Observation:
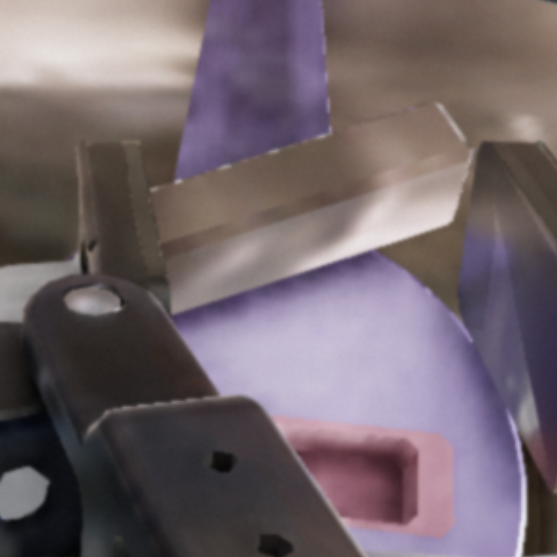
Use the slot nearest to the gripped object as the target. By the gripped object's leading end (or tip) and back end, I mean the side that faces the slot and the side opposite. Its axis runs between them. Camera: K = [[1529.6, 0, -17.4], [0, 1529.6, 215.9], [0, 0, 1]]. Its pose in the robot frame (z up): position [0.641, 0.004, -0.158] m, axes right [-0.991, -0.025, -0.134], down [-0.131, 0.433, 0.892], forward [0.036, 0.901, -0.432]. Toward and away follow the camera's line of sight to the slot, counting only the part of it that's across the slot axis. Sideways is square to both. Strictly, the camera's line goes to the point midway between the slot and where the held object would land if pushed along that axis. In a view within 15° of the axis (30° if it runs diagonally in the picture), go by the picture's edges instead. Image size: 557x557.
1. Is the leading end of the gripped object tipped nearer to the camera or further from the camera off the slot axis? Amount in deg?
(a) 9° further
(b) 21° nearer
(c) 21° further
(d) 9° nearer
d
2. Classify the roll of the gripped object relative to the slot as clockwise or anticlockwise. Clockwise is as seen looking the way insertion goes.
anticlockwise
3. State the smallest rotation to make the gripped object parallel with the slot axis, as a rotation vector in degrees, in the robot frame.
[-9, -1, -1]
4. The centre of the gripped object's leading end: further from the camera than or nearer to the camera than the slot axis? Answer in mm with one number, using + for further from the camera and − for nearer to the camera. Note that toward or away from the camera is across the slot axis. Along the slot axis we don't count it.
25
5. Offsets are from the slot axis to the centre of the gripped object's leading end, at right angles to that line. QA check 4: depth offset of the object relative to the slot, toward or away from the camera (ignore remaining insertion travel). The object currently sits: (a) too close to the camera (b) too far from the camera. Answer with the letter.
b
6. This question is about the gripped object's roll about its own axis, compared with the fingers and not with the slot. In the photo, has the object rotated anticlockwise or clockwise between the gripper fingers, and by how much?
It has rotated 21° anticlockwise between the fingers.
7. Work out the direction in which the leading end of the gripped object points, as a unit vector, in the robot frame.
[-0.09, 0.98, 0.16]
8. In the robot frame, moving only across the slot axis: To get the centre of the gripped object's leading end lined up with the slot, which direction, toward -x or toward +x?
+x
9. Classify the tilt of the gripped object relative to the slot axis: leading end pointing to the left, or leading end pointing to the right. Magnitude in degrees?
right, 3°
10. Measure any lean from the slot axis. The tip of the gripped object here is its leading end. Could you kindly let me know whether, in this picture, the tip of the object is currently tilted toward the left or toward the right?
The tip is tilted toward the right.
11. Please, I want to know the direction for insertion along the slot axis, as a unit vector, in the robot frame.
[-0.08, 1.00, 0.00]
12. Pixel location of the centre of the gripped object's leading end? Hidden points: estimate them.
[290, 245]
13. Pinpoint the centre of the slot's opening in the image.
[236, 461]
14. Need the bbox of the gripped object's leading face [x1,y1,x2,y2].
[121, 168, 458, 327]
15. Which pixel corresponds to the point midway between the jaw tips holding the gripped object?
[298, 219]
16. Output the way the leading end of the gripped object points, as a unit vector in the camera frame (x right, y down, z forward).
[0.04, 0.58, 0.81]
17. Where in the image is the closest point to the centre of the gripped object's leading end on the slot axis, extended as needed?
[239, 451]
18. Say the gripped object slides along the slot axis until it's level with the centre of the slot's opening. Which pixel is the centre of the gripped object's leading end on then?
[286, 258]
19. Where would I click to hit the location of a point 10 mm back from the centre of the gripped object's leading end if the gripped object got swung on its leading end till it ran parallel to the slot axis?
[302, 206]
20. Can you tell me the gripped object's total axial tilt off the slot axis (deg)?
9°
